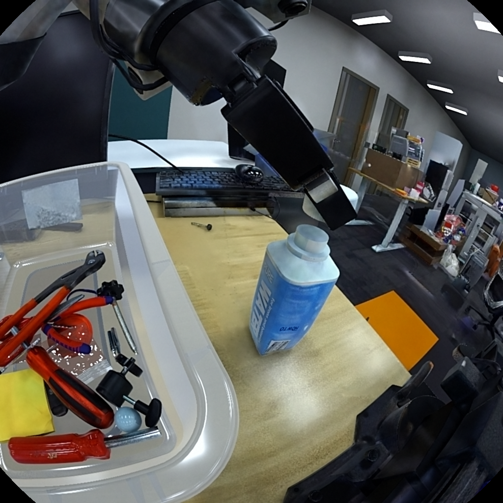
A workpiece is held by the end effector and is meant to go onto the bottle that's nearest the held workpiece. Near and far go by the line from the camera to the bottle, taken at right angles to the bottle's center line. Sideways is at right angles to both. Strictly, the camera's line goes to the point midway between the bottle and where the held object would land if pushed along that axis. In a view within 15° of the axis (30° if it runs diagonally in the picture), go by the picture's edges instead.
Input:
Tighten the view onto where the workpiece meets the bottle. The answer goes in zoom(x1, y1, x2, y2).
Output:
zoom(270, 170, 370, 270)
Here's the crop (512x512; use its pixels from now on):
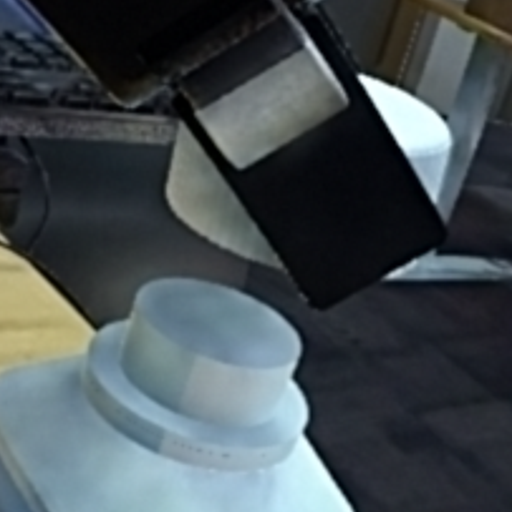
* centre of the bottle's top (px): (219, 321)
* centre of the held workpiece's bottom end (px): (294, 218)
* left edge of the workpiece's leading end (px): (168, 184)
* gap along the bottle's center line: 20 mm
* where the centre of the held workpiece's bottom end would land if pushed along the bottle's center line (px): (253, 330)

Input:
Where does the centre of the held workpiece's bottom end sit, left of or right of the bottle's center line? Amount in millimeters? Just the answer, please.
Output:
right, 6 mm

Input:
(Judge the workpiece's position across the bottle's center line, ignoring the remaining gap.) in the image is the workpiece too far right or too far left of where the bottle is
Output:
too far right

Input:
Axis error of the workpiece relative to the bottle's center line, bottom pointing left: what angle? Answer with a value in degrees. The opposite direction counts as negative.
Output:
-5

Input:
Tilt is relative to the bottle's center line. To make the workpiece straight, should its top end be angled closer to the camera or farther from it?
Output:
It should be angled farther from the camera.

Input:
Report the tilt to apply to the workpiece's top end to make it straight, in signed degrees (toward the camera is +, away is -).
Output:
-3°
